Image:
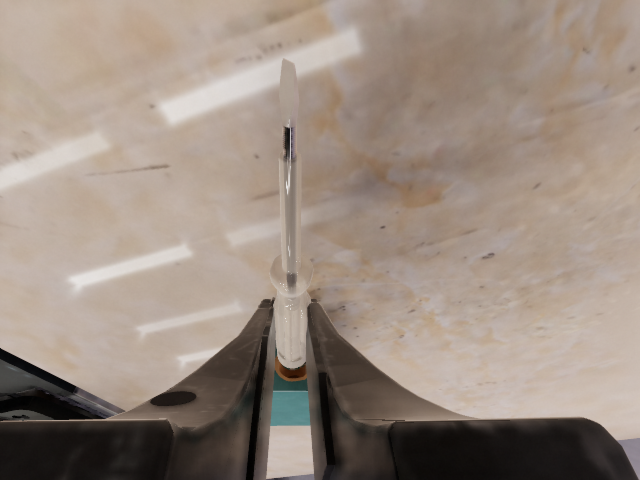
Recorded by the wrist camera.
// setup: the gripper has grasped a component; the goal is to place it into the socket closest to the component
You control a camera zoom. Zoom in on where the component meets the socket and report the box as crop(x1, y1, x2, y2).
crop(200, 290, 360, 450)
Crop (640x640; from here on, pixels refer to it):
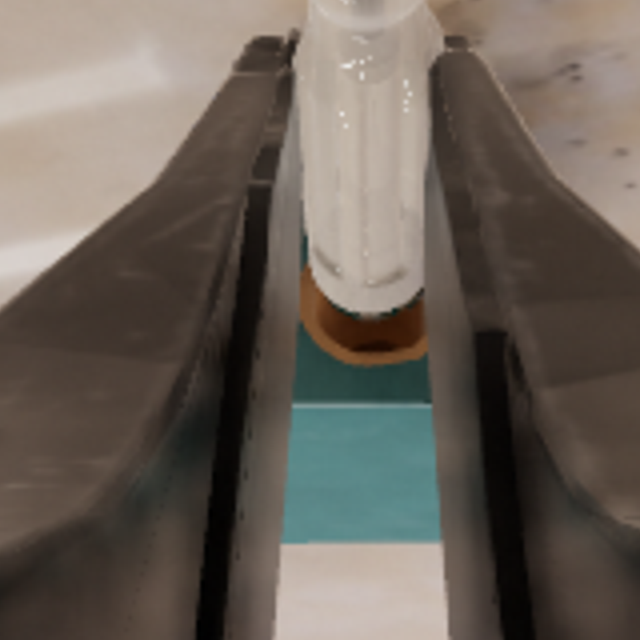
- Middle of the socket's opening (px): (375, 294)
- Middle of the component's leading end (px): (371, 273)
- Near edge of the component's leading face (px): (373, 326)
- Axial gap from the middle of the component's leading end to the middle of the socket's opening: 0.0097 m
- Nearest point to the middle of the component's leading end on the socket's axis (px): (374, 256)
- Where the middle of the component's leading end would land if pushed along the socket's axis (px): (373, 310)
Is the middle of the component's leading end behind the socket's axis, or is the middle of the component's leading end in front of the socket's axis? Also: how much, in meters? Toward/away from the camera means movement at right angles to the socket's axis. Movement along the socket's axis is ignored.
In front, 0.0021 m
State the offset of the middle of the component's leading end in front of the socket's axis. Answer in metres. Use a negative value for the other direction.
0.0021
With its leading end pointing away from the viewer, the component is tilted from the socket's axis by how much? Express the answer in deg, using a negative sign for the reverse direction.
5
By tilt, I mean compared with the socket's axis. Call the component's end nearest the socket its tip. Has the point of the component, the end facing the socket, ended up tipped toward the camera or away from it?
Away from it
